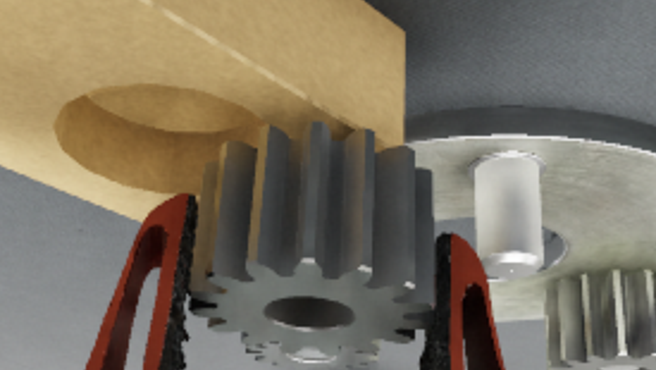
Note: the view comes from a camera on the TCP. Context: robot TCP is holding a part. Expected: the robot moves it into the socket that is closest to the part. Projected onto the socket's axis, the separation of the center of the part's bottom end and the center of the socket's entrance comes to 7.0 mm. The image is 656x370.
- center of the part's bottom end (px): [317, 186]
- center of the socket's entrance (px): [168, 146]
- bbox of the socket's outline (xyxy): [53, 84, 281, 195]
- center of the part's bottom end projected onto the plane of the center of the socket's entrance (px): [318, 152]
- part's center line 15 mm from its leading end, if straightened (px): [313, 263]

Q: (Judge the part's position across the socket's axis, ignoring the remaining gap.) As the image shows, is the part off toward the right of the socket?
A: Yes

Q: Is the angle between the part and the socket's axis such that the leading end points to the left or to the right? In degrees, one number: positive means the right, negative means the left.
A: 1

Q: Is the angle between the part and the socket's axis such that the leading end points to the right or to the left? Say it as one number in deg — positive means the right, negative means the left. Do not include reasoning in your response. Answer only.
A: 1

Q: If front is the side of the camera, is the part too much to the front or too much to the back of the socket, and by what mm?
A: Too much to the front, 2.8 mm.

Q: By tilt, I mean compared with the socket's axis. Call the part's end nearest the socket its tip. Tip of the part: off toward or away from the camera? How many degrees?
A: Away, 4°
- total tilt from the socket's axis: 5°
